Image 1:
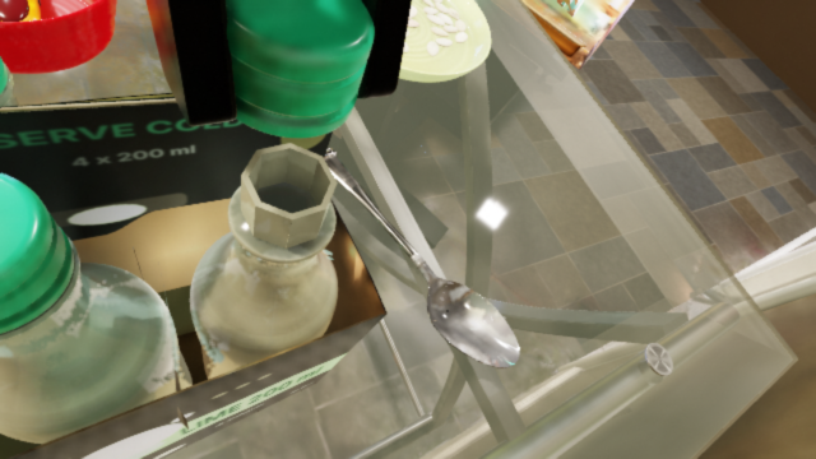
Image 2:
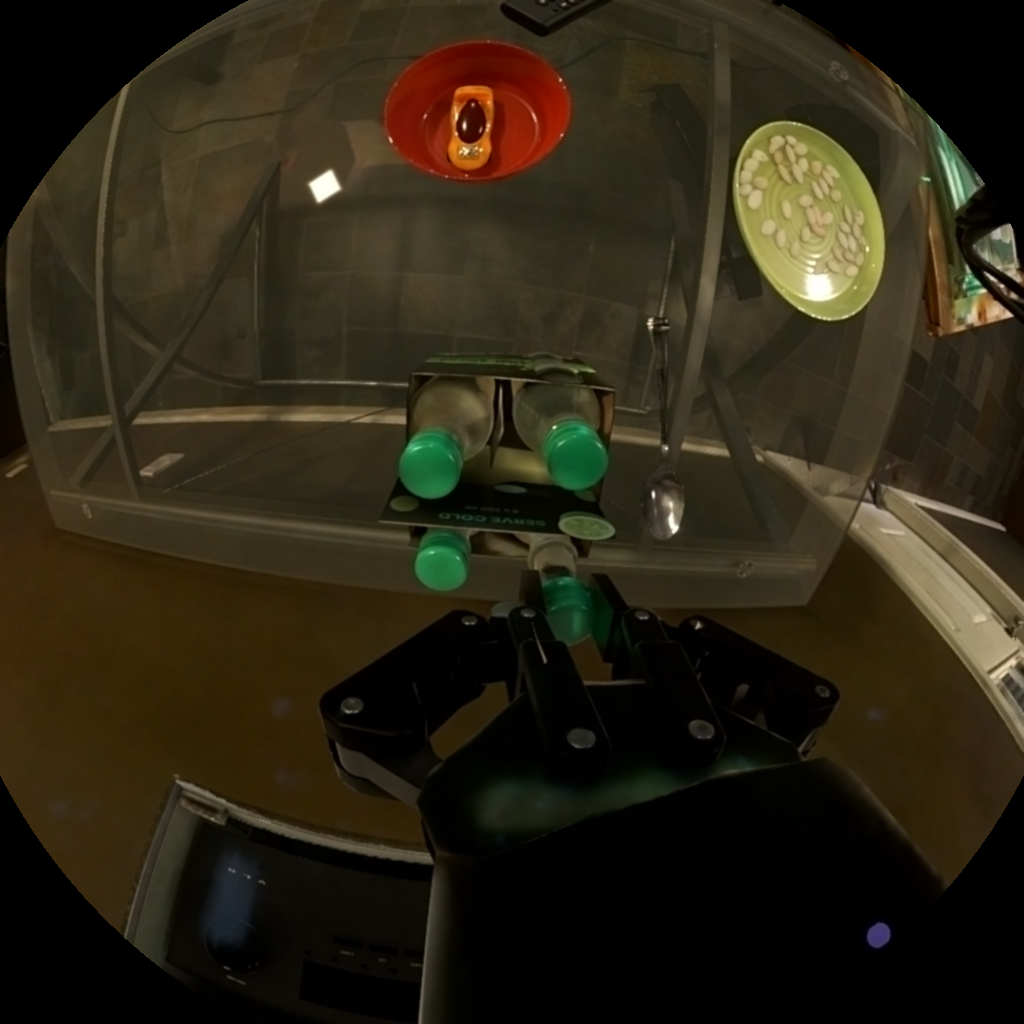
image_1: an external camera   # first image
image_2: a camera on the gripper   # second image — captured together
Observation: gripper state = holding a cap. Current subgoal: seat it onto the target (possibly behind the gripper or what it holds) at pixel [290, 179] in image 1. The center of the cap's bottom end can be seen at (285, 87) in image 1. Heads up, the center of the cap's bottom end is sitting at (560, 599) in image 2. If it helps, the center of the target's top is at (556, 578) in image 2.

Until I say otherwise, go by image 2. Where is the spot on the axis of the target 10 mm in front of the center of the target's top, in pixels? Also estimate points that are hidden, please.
(558, 592)
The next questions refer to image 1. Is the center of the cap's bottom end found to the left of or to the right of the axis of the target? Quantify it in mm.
Left, 3.7 mm
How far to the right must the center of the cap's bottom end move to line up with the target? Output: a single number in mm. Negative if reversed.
3.7
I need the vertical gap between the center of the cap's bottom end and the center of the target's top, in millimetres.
20.9 mm
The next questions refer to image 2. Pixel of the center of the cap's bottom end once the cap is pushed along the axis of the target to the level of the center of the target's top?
(555, 569)
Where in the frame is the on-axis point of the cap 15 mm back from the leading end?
(565, 623)
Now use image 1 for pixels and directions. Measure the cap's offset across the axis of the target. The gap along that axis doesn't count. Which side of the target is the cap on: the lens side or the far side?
the far side
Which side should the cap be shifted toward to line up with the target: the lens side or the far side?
the lens side
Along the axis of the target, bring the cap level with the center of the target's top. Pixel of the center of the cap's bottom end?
(276, 158)
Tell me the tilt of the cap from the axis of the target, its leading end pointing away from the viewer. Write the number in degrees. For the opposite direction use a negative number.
-1
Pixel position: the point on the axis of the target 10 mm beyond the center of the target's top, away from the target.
(296, 150)
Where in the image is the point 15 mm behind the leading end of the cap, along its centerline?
(293, 12)
